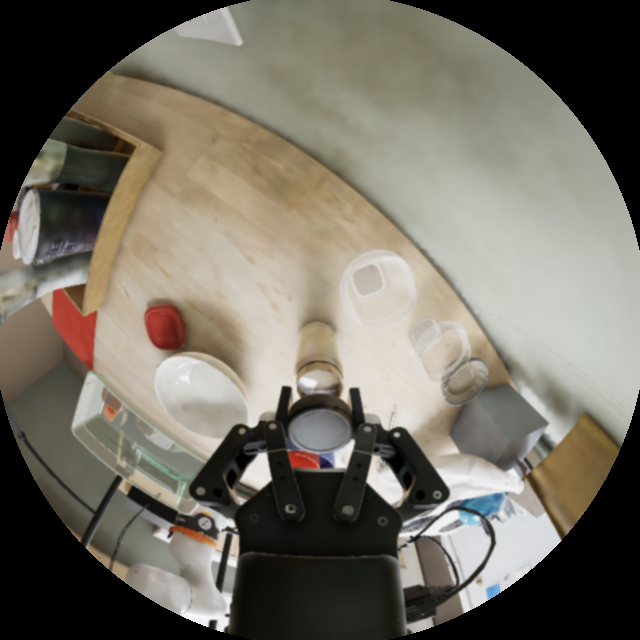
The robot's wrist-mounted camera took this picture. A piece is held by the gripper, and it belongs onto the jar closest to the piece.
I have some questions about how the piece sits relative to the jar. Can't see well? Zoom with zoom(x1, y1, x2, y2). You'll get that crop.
zoom(260, 340, 380, 460)
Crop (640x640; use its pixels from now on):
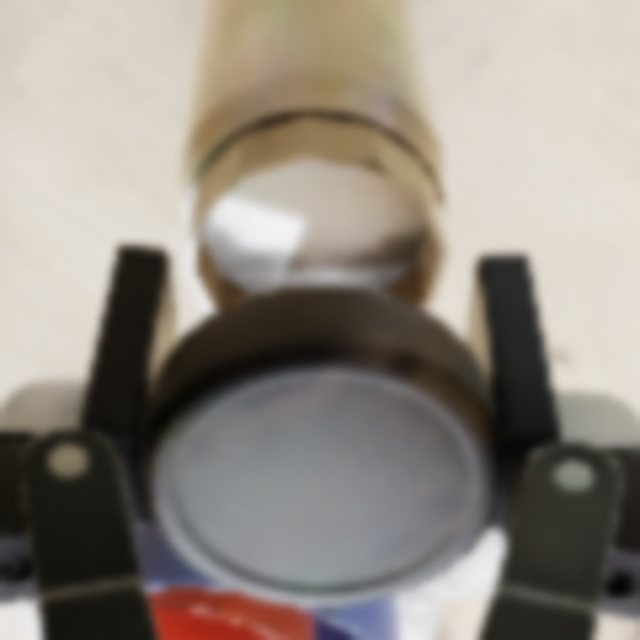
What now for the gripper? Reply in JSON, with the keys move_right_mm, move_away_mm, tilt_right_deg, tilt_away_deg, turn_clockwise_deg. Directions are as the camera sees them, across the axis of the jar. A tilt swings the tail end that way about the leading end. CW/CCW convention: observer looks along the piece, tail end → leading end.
{"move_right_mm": -0.3, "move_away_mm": -2.9, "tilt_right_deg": -1, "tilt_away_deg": 8, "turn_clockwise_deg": 0}
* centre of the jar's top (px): (315, 263)
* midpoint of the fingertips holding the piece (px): (322, 288)
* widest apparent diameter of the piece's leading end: 344 px
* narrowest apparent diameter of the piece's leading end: 264 px
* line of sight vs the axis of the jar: 38 degrees
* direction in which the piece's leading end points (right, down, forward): [-0.03, -0.21, 0.98]
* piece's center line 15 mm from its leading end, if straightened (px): (322, 502)
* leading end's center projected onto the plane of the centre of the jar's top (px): (317, 277)
